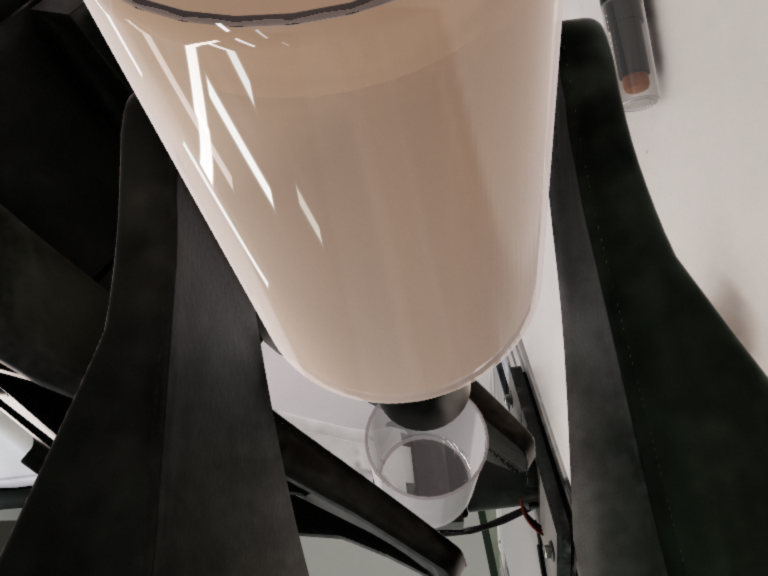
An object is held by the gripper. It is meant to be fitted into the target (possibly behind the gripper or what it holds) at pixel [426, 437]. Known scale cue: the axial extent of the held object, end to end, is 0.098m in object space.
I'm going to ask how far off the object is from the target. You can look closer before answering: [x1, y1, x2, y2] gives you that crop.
[230, 120, 660, 550]
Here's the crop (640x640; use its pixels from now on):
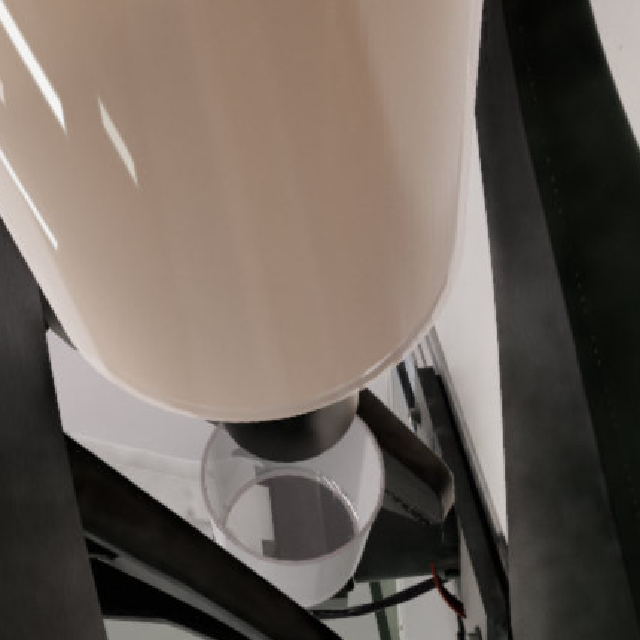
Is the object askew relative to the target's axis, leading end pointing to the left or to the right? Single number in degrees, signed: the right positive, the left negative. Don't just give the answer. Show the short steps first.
Leading end at (289, 401)
50 mm back along its center line: (235, 157)
If it were straight, that would be at (298, 150)
The difference has a component of 63.1 px to the left
At about 12.38 px/mm, that's 63.1 / 12.38 = 5.1 mm
Its tail end leans asin(5.1 / 50) = 6° that way, so its leading end points to the right
Answer: +6
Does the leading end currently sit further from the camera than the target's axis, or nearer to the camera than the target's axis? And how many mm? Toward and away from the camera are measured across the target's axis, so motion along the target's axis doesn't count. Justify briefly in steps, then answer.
Leading end at (289, 401), target at (292, 473)
Gap along the axis ≈ 11.2 mm
Pushed straight in, it lands at (287, 437)
Its miss has a component of 35.1 px further from the camera
Scale that way ≈ 7.65 px/mm
Offset = 35.1 / 7.65 = 4.6 mm
Answer: 4.6 mm further
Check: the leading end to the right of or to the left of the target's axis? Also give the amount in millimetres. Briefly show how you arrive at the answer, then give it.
Leading end at (289, 401), target at (292, 473)
Gap along the axis ≈ 11.2 mm
Pushed straight in, it lands at (287, 437)
Its miss has a component of 6.6 px to the left
Scale that way ≈ 8.1 px/mm
Offset = 6.6 / 8.1 = 0.8 mm
Answer: 0.8 mm left
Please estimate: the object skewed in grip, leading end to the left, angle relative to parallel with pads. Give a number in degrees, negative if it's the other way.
0
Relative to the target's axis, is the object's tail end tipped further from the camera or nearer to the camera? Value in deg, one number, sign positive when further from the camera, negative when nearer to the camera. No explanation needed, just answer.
-1
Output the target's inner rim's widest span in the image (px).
176
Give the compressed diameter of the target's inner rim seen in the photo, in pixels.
164
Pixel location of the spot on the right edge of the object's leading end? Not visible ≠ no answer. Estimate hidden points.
(358, 402)
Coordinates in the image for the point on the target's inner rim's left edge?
(204, 468)
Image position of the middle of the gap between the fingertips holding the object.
(224, 16)
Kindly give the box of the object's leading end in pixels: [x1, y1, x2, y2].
[220, 338, 358, 467]
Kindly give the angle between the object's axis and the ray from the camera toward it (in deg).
24
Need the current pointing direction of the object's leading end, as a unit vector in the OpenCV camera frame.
[0.13, 0.50, 0.86]
